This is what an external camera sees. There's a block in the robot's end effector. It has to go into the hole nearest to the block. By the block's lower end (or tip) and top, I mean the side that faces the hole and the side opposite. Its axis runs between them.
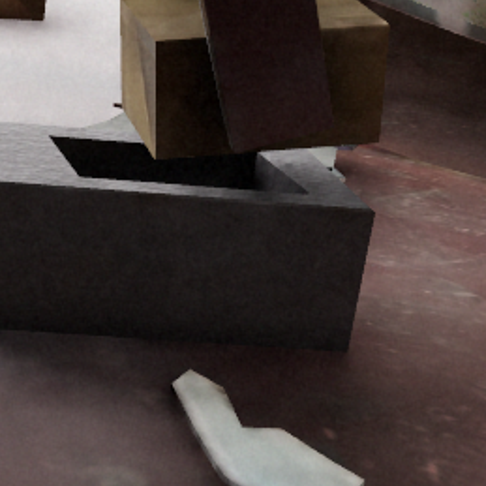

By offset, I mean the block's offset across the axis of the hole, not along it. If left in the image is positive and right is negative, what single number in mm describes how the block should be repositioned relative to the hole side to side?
+14.4 mm
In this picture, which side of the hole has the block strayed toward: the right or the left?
It has strayed toward the right.
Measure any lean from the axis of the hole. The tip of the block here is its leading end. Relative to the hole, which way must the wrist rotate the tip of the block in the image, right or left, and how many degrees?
Left, 7 degrees
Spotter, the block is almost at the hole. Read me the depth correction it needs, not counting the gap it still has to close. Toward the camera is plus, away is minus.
+11.7 mm
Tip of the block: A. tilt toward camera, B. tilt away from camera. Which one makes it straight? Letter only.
A
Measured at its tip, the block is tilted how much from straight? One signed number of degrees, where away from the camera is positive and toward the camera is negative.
+12°
